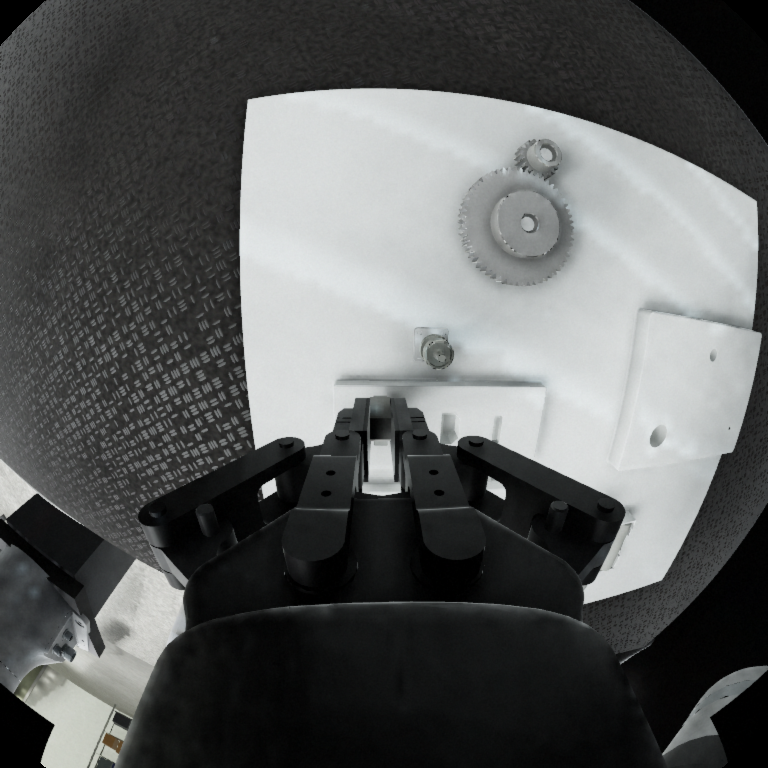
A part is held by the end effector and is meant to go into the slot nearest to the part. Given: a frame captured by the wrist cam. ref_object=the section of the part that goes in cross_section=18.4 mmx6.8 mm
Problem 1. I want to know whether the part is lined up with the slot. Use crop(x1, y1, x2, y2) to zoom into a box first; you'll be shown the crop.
crop(300, 340, 430, 470)
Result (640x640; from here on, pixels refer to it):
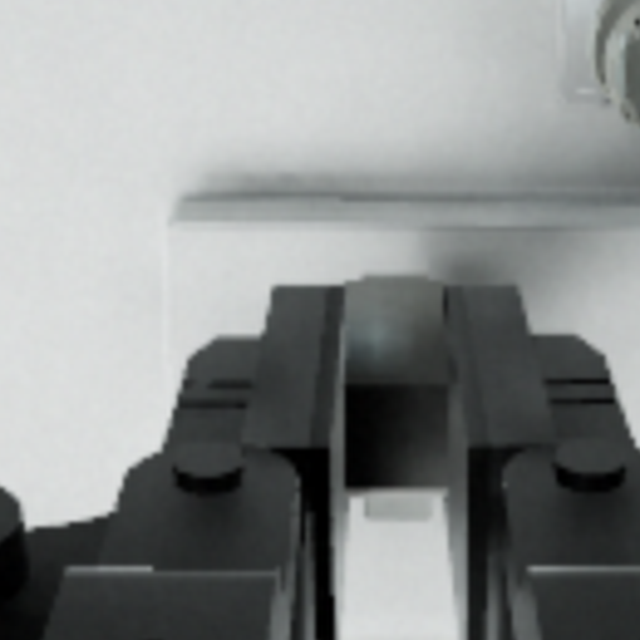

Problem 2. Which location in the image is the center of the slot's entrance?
(399, 440)

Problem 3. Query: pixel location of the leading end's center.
(395, 362)

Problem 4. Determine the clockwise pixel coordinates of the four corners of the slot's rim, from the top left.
(364, 356), (435, 357), (432, 520), (364, 519)

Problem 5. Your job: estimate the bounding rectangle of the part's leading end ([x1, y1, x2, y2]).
[361, 273, 429, 448]

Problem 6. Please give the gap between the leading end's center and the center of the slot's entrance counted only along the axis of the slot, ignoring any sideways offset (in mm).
7.6 mm

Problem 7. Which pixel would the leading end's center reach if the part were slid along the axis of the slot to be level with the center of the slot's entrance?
(395, 334)

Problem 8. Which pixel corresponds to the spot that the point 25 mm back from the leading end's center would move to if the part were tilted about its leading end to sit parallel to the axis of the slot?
(395, 468)

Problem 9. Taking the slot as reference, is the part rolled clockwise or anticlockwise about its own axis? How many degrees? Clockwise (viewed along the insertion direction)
Anticlockwise, 1°

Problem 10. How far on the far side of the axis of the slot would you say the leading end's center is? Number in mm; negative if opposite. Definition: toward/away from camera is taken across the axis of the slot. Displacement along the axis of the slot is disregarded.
-12.3

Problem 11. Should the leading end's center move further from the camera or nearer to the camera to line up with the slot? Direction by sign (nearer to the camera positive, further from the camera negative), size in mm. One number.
-12.3

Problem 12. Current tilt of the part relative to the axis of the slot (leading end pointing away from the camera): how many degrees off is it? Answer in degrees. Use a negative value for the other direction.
7
